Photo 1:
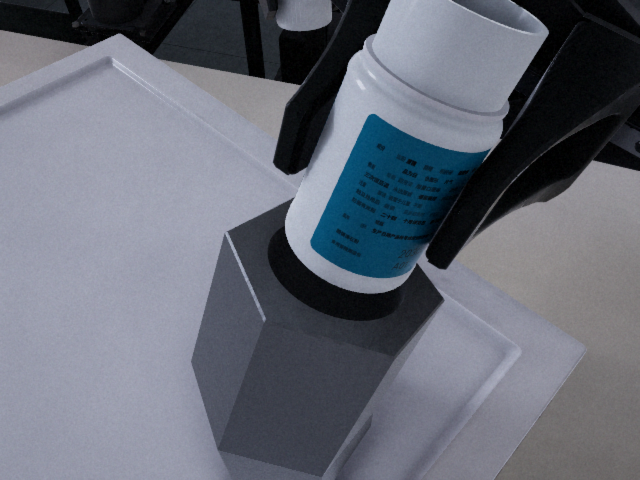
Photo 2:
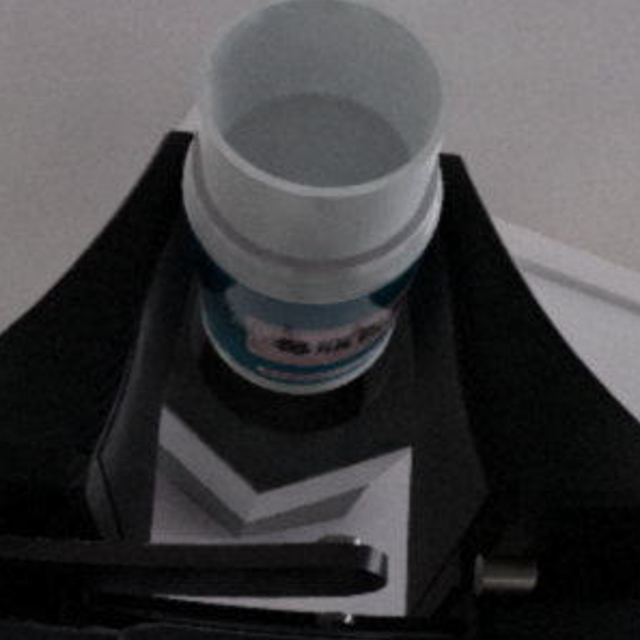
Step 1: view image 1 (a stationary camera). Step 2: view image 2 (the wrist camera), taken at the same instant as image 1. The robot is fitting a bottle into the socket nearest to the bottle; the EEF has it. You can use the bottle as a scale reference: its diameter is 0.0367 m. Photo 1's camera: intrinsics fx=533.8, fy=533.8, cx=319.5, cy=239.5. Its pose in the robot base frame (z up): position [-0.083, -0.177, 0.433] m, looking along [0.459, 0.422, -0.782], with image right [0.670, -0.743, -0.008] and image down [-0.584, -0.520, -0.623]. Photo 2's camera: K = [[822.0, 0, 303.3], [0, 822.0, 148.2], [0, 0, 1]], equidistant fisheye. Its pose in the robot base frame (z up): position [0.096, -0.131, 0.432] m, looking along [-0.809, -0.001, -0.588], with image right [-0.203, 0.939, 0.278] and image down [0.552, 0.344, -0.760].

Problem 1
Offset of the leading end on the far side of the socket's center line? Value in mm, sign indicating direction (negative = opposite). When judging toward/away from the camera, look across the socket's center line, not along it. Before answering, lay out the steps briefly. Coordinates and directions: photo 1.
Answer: Photo 1: leading end at x=346, y=246, socket at x=338, y=265
Photo 2: leading end at x=298, y=304, socket at x=295, y=332
Let g be the gap along the axis, d the offset away from photo 1's camera, and s the offset to the right in photo 1
s ≈ 0.0 mm
In photo 1 it looks 5.8 mm out along the axis: 0.79 g + 0.61 d = 5.8
In photo 2 it looks 5.2 mm out along the axis: 0.33 g - 0.87 d - 0.36 s = 5.2
Solving: g = 9.2 mm, d = -2.5 mm
Final answer: -2.5
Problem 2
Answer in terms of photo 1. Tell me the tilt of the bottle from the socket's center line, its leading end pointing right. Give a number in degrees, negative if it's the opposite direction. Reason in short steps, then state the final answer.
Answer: Leading end at x=346, y=246
50 mm back along its center line: x=433, y=81
If it were straight, that would be at x=423, y=74
The difference has a component of 11.9 px right
At about 4.62 px/mm, that's 11.9 / 4.62 = 2.6 mm
Its tail end leans asin(2.6 / 50) = 3° that way, so its leading end points left
Final answer: -3
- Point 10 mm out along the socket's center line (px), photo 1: x=349, y=239
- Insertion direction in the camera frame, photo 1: [-0.30, 0.75, 0.58]
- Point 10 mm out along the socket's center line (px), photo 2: x=300, y=315
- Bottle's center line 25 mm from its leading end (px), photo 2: x=305, y=246
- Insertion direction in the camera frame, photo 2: [-0.11, 0.52, 0.85]
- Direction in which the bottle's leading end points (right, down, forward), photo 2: [-0.05, 0.54, 0.84]
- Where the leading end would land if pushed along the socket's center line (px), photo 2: x=293, y=320
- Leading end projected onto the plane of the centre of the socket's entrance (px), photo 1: x=336, y=270
